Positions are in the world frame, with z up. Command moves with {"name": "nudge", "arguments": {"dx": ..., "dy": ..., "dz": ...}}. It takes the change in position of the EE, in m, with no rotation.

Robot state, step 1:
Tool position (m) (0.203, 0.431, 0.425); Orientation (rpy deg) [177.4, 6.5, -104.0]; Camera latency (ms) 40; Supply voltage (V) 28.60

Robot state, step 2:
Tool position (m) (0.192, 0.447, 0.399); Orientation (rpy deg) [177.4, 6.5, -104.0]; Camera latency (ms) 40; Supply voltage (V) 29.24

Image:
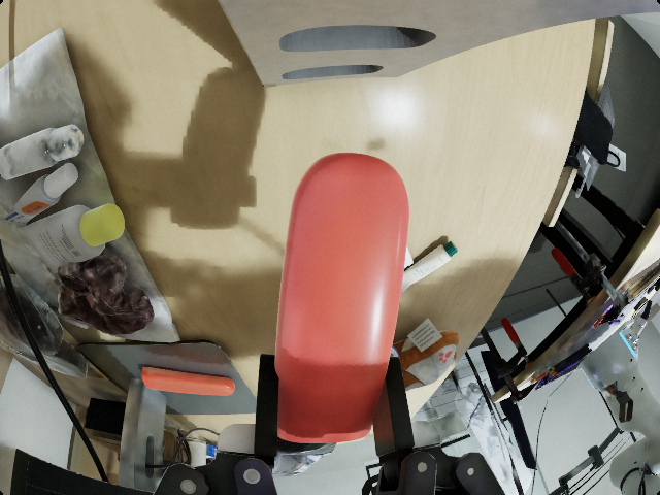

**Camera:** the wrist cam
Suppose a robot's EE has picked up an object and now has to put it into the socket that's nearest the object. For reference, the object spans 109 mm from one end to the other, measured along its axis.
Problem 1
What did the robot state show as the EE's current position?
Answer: (0.192, 0.447, 0.399)
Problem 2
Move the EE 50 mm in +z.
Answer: {"name": "nudge", "arguments": {"dx": 0.000, "dy": 0.000, "dz": 0.050}}
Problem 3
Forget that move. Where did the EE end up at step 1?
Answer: (0.203, 0.431, 0.425)
